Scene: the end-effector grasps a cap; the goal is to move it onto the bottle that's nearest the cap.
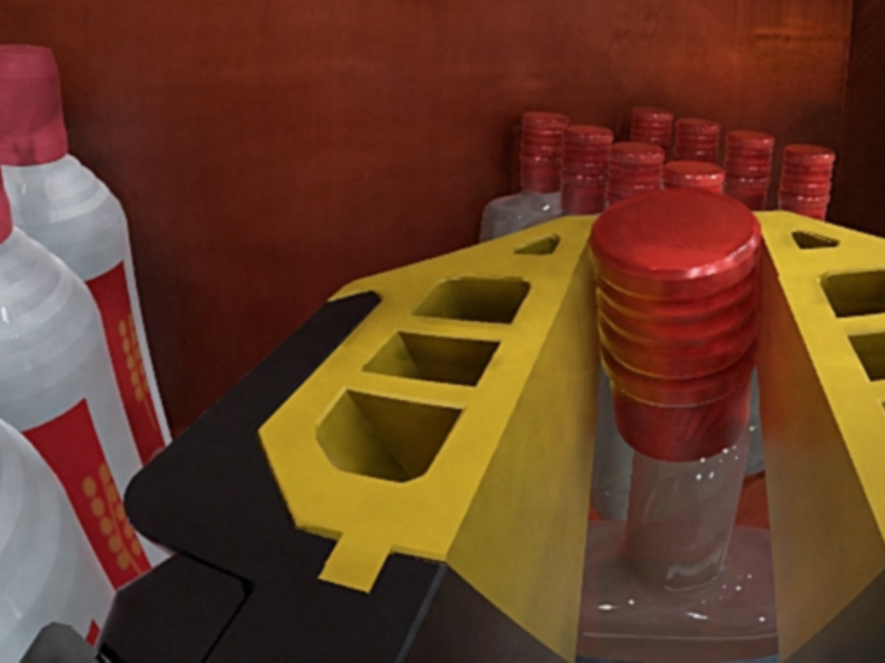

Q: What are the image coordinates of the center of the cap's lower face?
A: x=682, y=415

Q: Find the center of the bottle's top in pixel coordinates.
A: x=693, y=432

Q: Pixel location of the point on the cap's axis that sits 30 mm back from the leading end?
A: x=676, y=265

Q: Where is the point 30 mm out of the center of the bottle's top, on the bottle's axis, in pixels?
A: x=715, y=270

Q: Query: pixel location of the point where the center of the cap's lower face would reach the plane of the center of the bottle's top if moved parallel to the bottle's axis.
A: x=679, y=433

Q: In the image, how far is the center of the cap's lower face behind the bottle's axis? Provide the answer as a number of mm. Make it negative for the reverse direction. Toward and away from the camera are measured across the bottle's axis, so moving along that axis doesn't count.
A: 0

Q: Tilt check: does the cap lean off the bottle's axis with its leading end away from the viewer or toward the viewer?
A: away

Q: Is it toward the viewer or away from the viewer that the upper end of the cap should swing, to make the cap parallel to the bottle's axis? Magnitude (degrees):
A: away, 12°
